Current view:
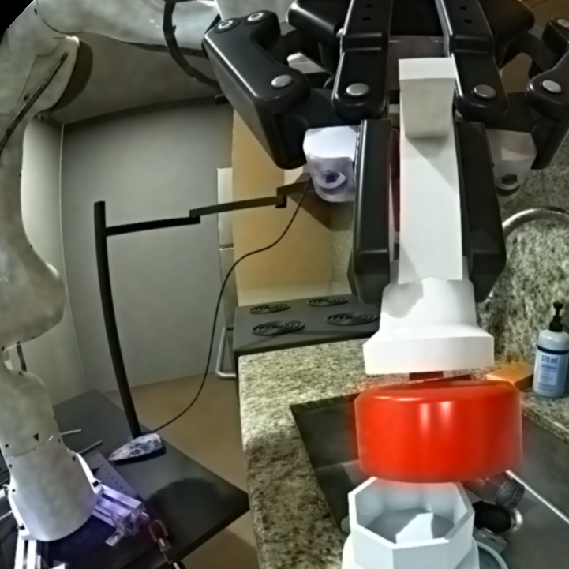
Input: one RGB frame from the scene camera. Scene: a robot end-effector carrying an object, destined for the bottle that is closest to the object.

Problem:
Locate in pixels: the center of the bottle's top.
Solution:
(409, 503)
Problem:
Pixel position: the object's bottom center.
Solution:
(440, 458)
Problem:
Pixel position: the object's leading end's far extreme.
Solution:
(440, 442)
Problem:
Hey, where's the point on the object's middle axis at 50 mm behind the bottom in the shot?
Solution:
(427, 216)
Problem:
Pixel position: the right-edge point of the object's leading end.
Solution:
(519, 453)
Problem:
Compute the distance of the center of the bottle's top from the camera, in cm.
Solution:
8.3 cm
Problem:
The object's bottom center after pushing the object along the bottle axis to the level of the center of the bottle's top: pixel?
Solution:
(439, 496)
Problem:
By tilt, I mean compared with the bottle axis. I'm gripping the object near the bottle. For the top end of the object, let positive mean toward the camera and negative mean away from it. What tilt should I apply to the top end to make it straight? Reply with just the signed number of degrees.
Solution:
19
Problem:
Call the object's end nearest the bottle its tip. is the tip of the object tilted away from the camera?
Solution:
no
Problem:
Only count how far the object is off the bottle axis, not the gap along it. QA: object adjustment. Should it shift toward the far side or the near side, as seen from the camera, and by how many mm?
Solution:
Near side, 3 mm
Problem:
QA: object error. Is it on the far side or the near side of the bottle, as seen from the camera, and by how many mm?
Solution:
Far side, 3 mm
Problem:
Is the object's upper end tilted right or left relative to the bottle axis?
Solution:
Left
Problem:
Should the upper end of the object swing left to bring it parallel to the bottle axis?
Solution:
No
